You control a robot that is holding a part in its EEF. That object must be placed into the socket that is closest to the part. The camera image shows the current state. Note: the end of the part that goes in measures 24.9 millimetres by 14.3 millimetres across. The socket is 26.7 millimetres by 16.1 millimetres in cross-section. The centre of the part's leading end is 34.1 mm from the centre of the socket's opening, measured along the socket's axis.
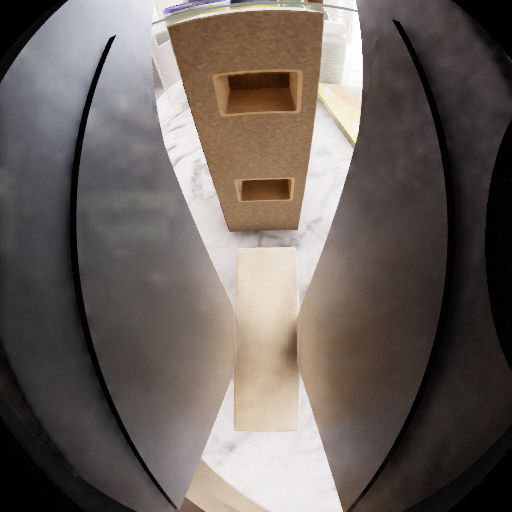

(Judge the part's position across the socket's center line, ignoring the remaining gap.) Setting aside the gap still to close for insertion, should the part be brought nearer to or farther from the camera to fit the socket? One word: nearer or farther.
nearer

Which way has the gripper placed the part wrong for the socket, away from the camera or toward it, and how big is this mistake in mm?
Away from the camera, 3.6 mm.

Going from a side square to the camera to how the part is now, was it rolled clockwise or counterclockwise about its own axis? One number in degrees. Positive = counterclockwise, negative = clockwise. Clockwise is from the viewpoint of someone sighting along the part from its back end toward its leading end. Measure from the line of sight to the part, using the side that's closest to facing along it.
0

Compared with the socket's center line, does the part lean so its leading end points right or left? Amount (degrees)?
0°

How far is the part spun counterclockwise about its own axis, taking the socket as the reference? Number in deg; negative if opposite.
-1

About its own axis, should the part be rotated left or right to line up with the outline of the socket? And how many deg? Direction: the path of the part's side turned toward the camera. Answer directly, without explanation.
left, 1°

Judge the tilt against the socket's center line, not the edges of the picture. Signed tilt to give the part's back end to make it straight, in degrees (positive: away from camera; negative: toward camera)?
-3°

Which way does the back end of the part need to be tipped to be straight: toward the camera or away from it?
The back end needs to be tipped toward the camera.
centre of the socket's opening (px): (264, 190)
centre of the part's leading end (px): (266, 253)
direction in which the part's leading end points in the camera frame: [0.01, -0.93, 0.37]
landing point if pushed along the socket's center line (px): (265, 194)
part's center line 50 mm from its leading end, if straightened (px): (267, 369)
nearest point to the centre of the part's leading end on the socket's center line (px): (266, 249)
